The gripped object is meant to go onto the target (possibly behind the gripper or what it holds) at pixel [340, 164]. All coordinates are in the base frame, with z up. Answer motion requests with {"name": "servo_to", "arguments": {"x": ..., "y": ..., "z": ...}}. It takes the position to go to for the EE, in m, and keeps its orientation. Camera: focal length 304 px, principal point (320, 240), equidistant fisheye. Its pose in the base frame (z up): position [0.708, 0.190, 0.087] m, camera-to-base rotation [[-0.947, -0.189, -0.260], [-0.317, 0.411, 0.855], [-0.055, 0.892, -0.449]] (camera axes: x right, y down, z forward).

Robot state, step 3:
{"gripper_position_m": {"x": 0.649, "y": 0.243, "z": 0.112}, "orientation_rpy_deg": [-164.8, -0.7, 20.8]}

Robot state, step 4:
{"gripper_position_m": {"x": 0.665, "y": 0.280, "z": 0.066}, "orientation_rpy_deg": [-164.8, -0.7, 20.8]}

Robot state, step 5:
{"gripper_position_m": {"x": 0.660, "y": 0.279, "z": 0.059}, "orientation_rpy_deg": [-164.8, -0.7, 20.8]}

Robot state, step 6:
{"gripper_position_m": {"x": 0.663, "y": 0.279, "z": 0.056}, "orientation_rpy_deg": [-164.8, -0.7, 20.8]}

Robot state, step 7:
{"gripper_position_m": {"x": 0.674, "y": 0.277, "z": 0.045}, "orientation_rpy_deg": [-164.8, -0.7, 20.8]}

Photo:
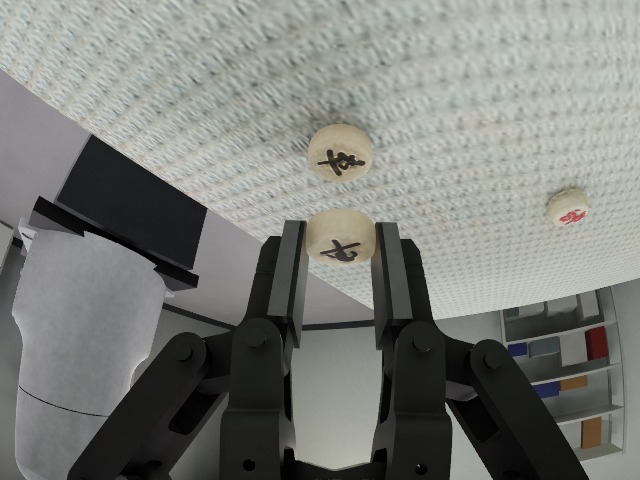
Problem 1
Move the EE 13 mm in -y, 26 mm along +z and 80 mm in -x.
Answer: {"name": "servo_to", "arguments": {"x": 0.594, "y": 0.264, "z": 0.071}}
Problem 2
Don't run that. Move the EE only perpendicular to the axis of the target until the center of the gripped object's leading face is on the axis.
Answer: {"name": "servo_to", "arguments": {"x": 0.677, "y": 0.271, "z": 0.045}}
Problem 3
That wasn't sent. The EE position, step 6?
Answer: {"x": 0.663, "y": 0.279, "z": 0.056}
